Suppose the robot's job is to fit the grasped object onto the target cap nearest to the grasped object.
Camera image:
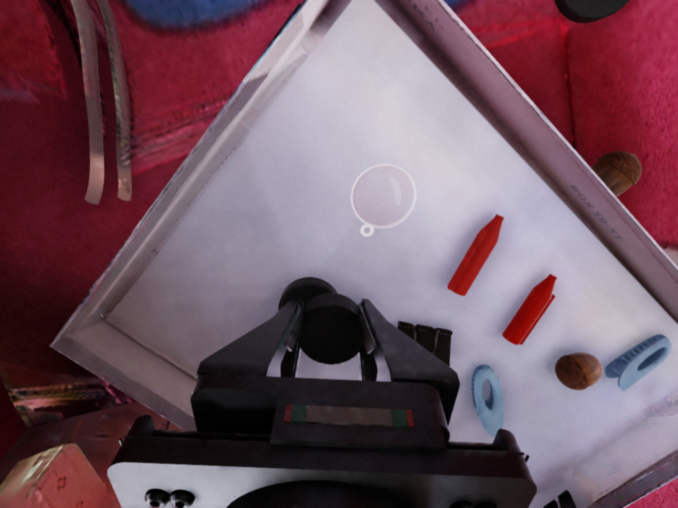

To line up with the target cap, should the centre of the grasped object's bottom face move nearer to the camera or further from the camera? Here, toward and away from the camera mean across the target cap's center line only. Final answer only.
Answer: Nearer
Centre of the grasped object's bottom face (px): (331, 321)
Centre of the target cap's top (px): (309, 311)
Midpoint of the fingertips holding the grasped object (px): (332, 312)
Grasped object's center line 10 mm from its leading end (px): (331, 332)
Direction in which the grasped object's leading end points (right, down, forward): [0.00, -0.33, 0.94]
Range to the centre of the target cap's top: 19.0 cm
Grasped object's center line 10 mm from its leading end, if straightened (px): (331, 332)
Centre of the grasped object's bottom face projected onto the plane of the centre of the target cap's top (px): (331, 315)
